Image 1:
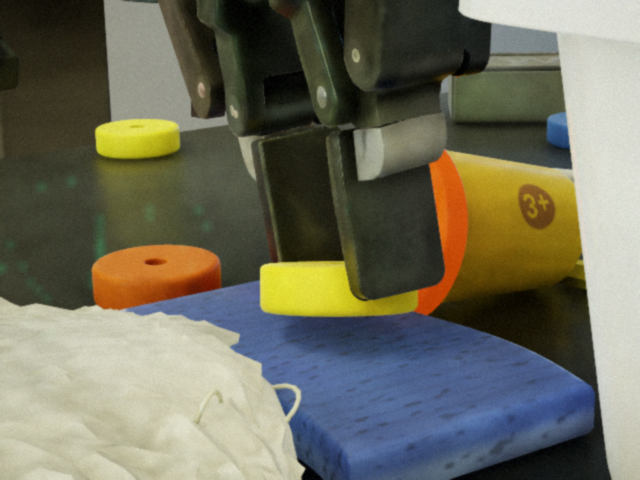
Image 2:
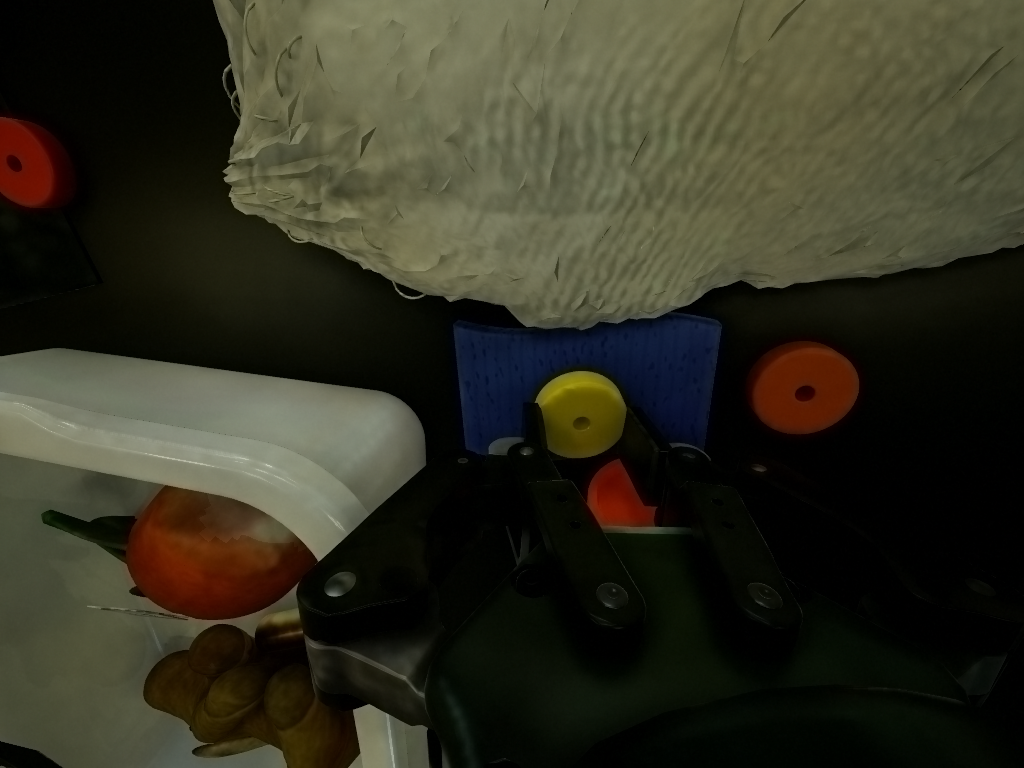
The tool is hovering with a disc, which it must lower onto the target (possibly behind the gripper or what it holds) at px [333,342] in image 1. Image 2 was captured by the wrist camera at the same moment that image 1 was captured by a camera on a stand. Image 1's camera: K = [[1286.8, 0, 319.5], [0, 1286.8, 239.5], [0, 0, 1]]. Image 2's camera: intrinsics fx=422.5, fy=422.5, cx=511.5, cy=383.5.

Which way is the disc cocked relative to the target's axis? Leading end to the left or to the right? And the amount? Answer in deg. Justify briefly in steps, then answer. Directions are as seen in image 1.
Leading end at [338, 310]
10 mm back along its center line: [338, 267]
If it were straight, that would be at [338, 269]
The difference has a component of 0.5 px to the right
At about 4.36 px/mm, that's 0.5 / 4.36 = 0.1 mm
Its rear end leans asin(0.1 / 10) = 1° that way, so its leading end points to the left
Final answer: 1° left
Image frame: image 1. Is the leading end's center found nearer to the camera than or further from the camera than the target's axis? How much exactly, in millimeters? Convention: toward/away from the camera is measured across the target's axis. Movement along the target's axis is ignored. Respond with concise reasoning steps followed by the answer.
Image 1: leading end at [338, 310], target at [333, 342]
Image 2: leading end at [577, 408], target at [578, 397]
Let g be the gap along the axis, d the offset away from image 1's camera, and s the offset to the right in image 1
s ≈ 1.3 mm
In image 1 it looks 7.2 mm out along the axis: 0.94 g + 0.35 d = 7.2
In image 2 it looks 0.3 mm across the axis (right is positive): 0.89 d - 0.45 s = 0.3
Solving: g = 7.3 mm, d = 1.0 mm
Final answer: 1.0 mm further
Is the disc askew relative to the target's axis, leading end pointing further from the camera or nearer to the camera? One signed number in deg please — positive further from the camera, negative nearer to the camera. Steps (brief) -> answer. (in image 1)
Leading end at [338, 310]
10 mm back along its center line: [338, 267]
If it were straight, that would be at [338, 269]
The difference has a component of 3.3 px further from the camera
At about 1.3 px/mm, that's 3.3 / 1.3 = 2.5 mm
Its rear end leans asin(2.5 / 10) = 14° that way, so its leading end points nearer to the camera
Final answer: -14
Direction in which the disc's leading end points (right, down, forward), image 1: [0.01, 1.00, 0.02]
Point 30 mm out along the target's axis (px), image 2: [573, 431]
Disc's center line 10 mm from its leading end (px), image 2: [581, 422]
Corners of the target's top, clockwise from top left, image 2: [446, 326], [723, 313], [709, 467], [467, 461]
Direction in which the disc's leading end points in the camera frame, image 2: [-0.02, -0.52, 0.86]
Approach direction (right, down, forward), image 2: [0.20, -0.38, 0.90]
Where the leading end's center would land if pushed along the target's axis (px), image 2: [578, 400]
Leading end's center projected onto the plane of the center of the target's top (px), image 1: [339, 340]
